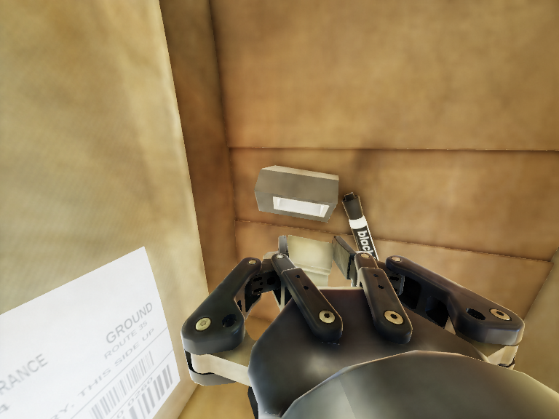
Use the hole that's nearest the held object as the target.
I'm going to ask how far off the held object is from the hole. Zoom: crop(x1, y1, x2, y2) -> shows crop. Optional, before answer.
crop(260, 160, 380, 280)
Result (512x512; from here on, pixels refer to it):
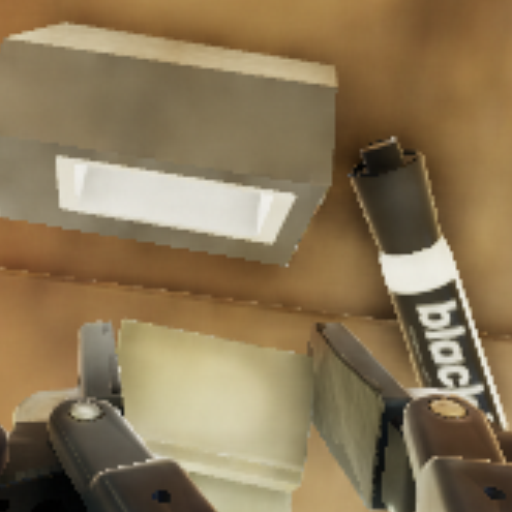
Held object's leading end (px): (213, 349)
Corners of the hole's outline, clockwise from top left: (74, 163), (274, 195), (256, 237), (76, 207)
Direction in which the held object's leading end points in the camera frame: [0.21, -0.86, 0.46]
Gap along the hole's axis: 28.7 mm
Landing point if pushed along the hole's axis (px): (227, 237)
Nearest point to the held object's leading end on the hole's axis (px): (149, 317)
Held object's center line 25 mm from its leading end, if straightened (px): (199, 461)
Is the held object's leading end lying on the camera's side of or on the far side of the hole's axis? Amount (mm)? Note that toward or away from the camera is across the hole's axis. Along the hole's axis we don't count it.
Far side, 13.9 mm
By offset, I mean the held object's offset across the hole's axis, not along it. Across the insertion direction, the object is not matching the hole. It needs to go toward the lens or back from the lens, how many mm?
Toward the lens, 13.9 mm.
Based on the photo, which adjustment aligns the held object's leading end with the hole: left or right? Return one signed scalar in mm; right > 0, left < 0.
-14.8
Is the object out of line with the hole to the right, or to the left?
right
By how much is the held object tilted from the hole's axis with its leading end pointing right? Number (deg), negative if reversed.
1
